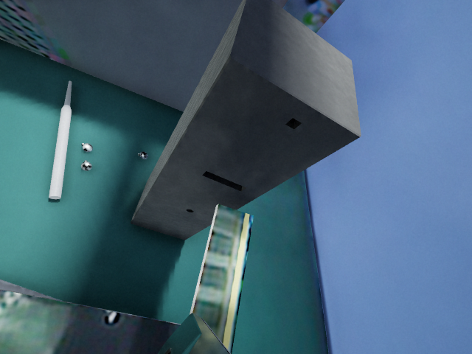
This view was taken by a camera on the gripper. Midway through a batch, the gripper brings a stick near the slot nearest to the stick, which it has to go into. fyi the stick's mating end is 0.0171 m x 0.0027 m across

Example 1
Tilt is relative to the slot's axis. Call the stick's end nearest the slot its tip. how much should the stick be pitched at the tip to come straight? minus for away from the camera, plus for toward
-2.9°

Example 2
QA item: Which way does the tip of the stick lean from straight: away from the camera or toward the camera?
The tip leans 2.9° toward the camera.

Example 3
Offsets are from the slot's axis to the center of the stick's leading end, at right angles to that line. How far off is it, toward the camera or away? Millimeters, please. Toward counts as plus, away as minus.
-8.3 mm

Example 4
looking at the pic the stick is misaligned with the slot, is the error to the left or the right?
to the right

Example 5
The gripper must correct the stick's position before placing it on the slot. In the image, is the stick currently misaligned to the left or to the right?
To the right
